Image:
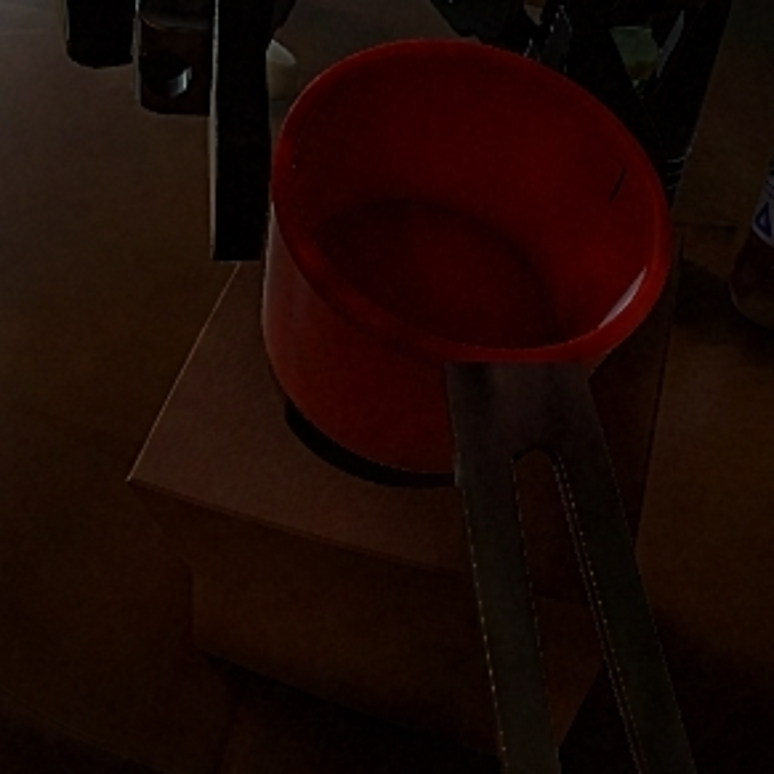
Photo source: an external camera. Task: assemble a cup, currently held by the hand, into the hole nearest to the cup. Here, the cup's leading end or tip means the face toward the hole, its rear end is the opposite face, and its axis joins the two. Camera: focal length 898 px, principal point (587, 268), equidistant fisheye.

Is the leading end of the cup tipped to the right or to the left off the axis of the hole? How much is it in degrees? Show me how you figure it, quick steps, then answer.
Leading end at (421, 324)
30 mm back along its center line: (472, 207)
If it were straight, that would be at (411, 184)
The difference has a component of 58.9 px to the right
At about 7.79 px/mm, that's 58.9 / 7.79 = 7.6 mm
Its rear end leans asin(7.6 / 30) = 15° that way, so its leading end points to the left
Answer: 15° left
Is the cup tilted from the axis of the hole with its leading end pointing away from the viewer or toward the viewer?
away
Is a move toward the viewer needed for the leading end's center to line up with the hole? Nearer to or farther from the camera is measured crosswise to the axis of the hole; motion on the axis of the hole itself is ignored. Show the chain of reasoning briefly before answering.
Leading end at (421, 324), hole at (423, 346)
Gap along the axis ≈ 7.8 mm
Pushed straight in, it lands at (423, 353)
Its miss has a component of 7.3 px toward the viewer
Scale that way ≈ 5.07 px/mm
Offset = 7.3 / 5.07 = 1.4 mm
Answer: no
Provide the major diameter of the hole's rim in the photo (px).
311
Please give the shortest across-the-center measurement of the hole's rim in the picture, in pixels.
256
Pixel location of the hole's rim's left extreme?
(268, 357)
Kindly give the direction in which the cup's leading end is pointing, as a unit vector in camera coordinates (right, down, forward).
[-0.36, 0.55, 0.75]
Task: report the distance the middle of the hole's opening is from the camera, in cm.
14.6 cm
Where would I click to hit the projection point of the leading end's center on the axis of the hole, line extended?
(420, 317)
